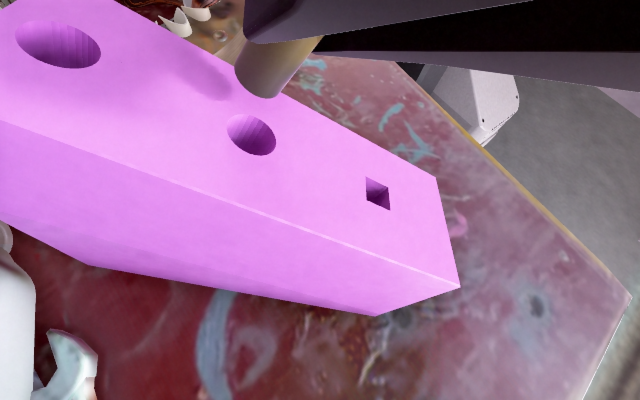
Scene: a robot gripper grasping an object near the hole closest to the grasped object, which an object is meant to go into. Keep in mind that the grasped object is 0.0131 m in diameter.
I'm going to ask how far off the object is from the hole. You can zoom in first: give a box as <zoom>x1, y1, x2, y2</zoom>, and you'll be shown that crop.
<zoom>150, 20, 350, 220</zoom>
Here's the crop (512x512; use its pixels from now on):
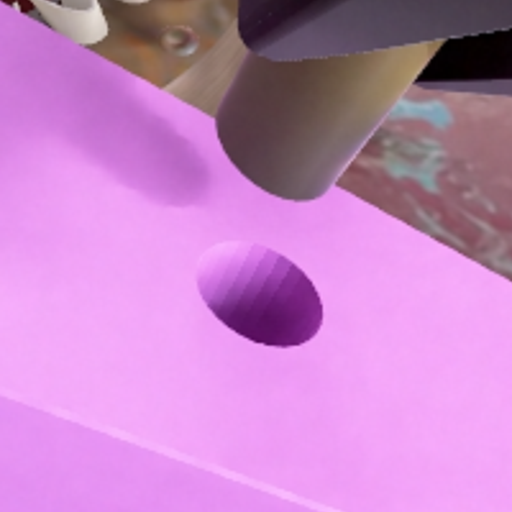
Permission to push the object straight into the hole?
No. Swing the object's rear end 5° left and 7° away from the camera, pivoting on its leading end. Shift the object 5.6 mm right and 7.2 mm toward the camera. Then slide it straight in.
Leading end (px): (277,146)
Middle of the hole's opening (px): (262,292)
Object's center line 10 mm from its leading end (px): (322,76)
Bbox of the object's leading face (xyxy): [214, 91, 334, 202]
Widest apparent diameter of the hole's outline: 139 px
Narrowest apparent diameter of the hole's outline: 90 px
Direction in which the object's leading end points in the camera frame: [-0.57, 0.35, 0.74]
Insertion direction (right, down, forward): [-0.52, 0.49, 0.70]
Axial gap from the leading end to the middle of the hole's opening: 12.0 mm
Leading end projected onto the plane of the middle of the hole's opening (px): (236,228)
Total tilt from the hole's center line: 9°
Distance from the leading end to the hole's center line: 9.1 mm
